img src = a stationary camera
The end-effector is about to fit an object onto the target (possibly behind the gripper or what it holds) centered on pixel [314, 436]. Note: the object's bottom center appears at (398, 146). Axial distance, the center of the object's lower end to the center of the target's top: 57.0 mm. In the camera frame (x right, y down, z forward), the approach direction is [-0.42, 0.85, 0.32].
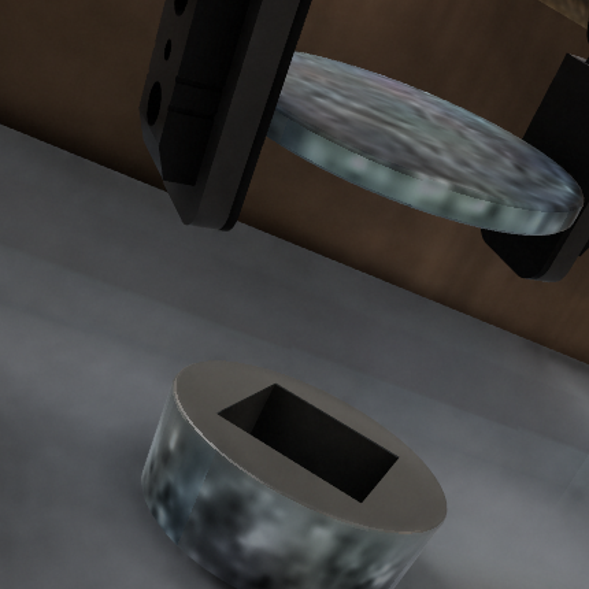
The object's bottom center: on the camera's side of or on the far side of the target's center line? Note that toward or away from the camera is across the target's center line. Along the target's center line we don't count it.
camera's side

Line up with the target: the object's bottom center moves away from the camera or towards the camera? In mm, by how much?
away, 4.8 mm

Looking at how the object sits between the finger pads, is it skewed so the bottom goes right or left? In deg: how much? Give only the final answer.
0 degrees

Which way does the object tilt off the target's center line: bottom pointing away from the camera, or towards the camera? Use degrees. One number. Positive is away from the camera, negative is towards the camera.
12
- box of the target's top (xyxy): [174, 358, 449, 532]
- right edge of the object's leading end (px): (572, 220)
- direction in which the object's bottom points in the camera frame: [-0.32, 0.80, 0.51]
